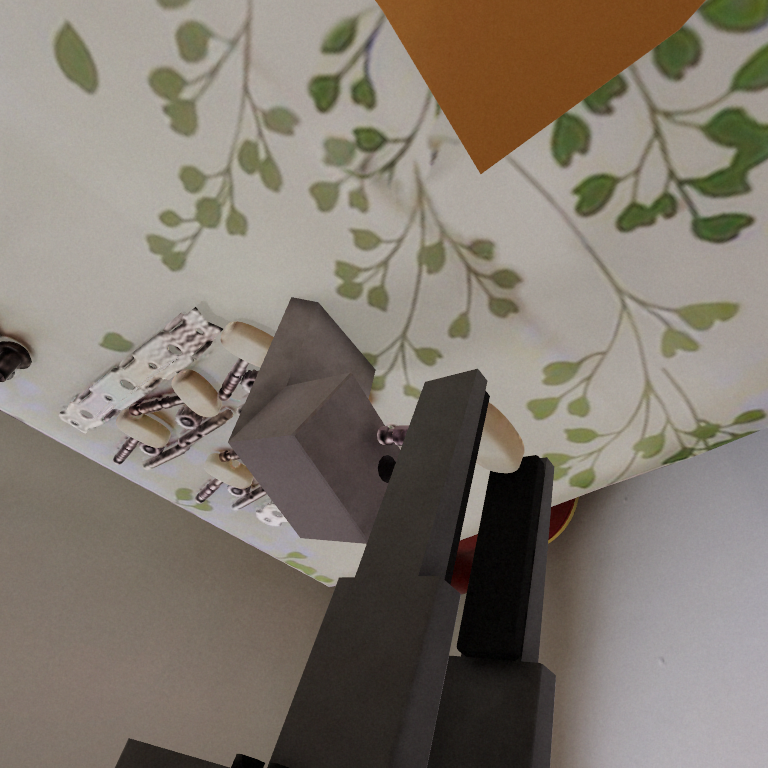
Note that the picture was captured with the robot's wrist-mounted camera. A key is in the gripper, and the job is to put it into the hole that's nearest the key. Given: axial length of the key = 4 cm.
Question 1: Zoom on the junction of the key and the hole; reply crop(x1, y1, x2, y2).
crop(300, 380, 450, 530)
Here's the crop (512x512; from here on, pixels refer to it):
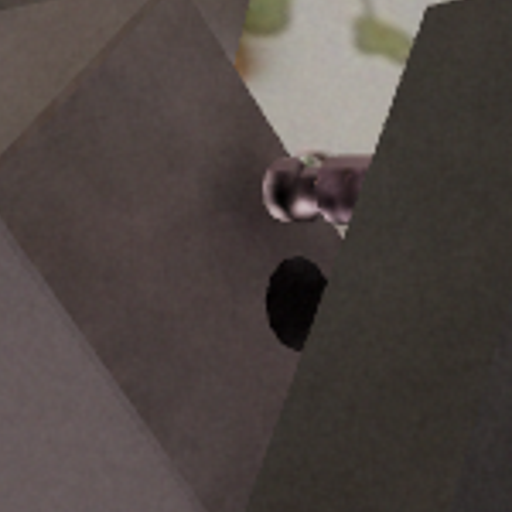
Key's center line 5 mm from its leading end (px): (332,189)
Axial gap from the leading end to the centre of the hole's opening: 0.9 mm
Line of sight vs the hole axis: 45°
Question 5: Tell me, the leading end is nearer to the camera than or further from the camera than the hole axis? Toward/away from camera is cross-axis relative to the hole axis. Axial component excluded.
Nearer
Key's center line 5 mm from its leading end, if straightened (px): (331,184)
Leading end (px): (285,189)
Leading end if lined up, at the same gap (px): (307,303)
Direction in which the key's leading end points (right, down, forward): [-0.71, 0.06, 0.70]
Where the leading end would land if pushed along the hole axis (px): (277,189)
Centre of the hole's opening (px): (299,303)
